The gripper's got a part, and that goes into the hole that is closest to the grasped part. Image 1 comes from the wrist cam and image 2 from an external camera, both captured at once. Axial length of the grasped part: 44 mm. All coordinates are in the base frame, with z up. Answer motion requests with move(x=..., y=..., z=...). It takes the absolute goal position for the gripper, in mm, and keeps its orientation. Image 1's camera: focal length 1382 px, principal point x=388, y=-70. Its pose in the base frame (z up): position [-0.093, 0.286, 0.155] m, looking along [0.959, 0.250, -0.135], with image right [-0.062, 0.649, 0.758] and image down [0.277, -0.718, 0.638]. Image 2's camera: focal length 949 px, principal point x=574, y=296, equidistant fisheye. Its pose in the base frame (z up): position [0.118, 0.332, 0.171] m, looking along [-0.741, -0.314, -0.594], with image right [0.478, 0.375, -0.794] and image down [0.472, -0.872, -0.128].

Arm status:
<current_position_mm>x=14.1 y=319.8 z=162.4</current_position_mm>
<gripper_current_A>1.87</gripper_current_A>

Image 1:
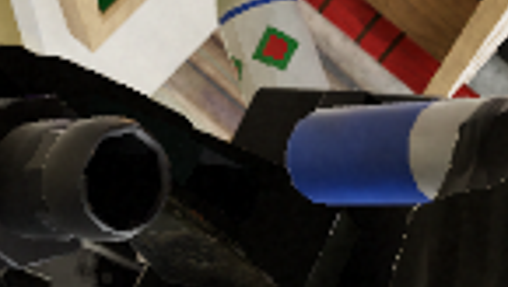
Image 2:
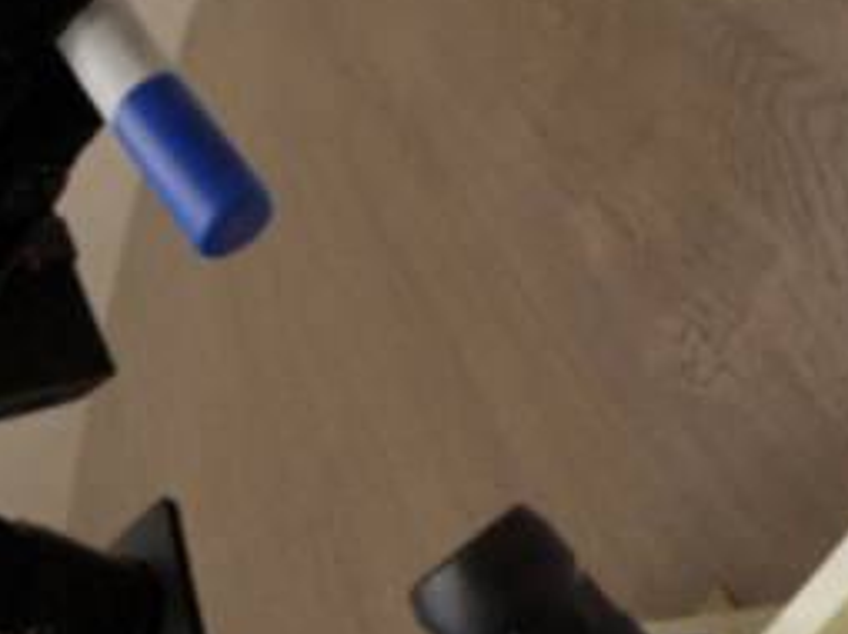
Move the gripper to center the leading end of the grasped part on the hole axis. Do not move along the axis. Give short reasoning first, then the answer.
Now at x=14.1 y=319.8 z=162.4
Move by x=1.5 y=0.0 z=2.1
x: 14.1 + 1.5 = 15.6
y: 319.8 + 0.0 = 319.8
z: 162.4 + 2.1 = 164.5
=> move(x=15.6, y=319.8, z=164.5)

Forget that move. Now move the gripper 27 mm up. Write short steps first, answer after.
Now at x=14.1 y=319.8 z=162.4
Move by x=0.0 y=0.0 z=27.0
x: 14.1 + 0.0 = 14.1
y: 319.8 + 0.0 = 319.8
z: 162.4 + 27.0 = 189.4
=> move(x=14.1, y=319.8, z=189.4)
